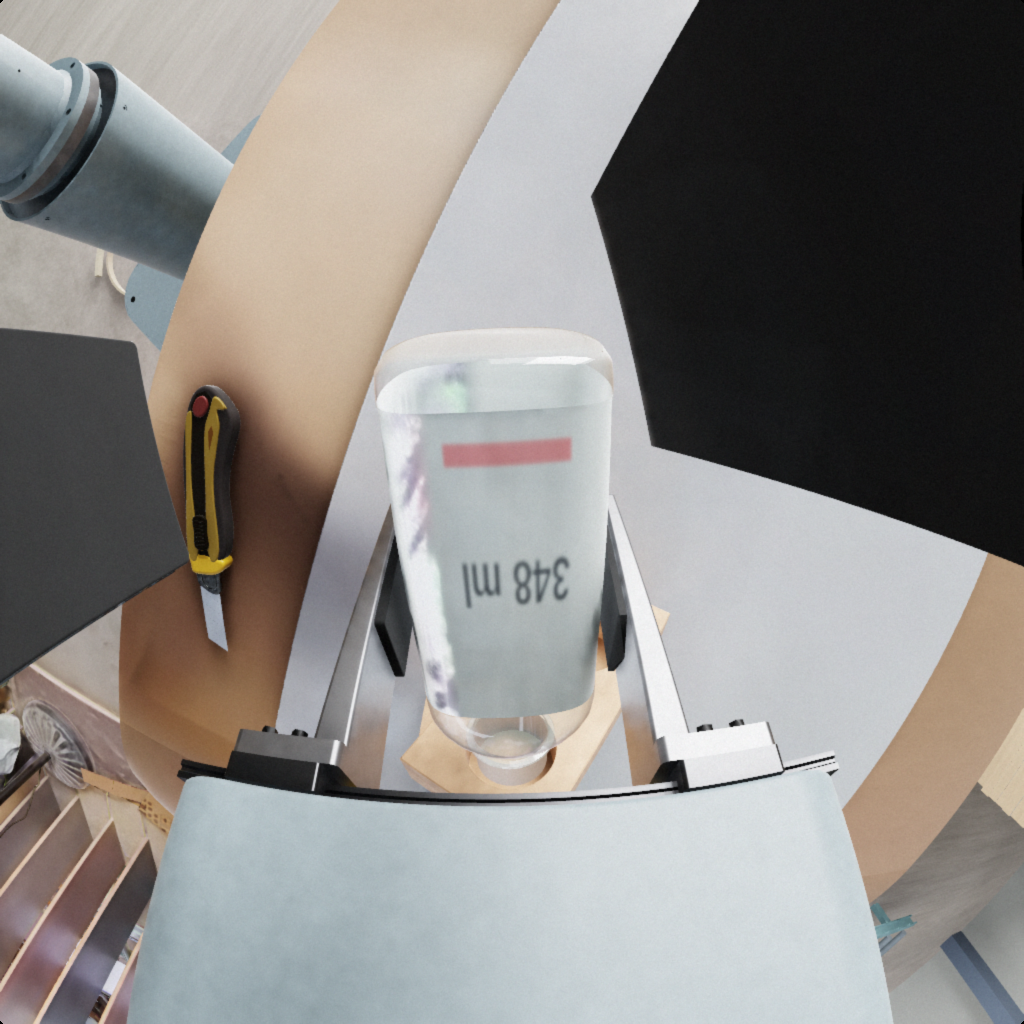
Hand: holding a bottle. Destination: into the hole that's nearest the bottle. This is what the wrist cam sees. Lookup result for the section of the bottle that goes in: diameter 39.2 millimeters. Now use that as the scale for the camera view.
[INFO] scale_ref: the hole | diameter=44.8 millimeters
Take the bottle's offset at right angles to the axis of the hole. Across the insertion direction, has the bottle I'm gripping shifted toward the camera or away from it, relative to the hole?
It has shifted toward the camera.
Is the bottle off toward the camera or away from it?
toward
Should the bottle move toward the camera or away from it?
away
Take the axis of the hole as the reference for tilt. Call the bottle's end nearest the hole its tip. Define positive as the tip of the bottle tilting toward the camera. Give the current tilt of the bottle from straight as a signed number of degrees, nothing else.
14
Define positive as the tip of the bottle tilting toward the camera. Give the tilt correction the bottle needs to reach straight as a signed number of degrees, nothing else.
-14
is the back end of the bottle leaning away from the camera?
yes
